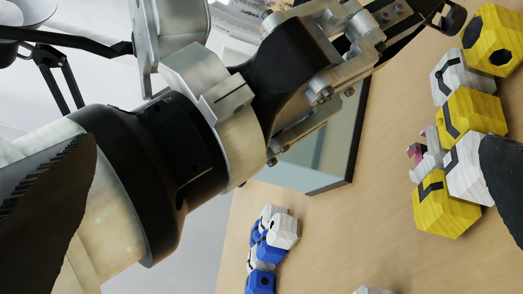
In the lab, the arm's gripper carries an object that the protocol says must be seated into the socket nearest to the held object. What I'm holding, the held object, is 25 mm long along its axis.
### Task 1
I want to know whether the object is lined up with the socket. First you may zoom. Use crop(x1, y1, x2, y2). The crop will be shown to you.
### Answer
crop(420, 0, 520, 100)
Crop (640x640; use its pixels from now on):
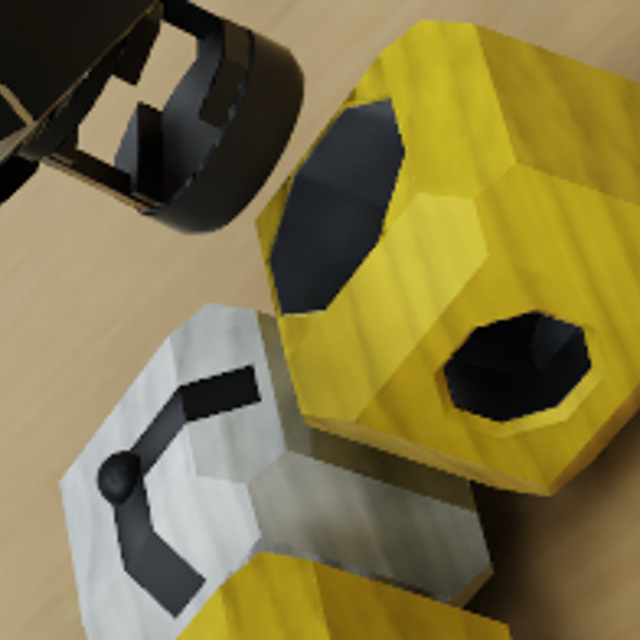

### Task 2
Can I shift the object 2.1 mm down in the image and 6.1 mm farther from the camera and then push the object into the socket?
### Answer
Not yet. That move goes the wrong way. Swing the object's tail end 7° down in the image and 6° closer to the camera, pivoting on its leading end. Move the object 2.1 mm down in the image and 6.1 mm closer to the camera. Then slide it straight in.

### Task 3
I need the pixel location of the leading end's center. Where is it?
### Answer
(252, 150)

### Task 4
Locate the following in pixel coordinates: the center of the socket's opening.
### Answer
(333, 206)

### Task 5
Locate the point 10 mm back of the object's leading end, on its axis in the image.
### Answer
(147, 98)

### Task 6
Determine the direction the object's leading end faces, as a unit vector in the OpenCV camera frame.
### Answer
[0.91, 0.40, 0.13]

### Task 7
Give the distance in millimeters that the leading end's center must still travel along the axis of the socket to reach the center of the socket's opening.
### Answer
5.7 mm

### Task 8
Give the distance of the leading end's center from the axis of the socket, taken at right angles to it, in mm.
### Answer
6.5 mm
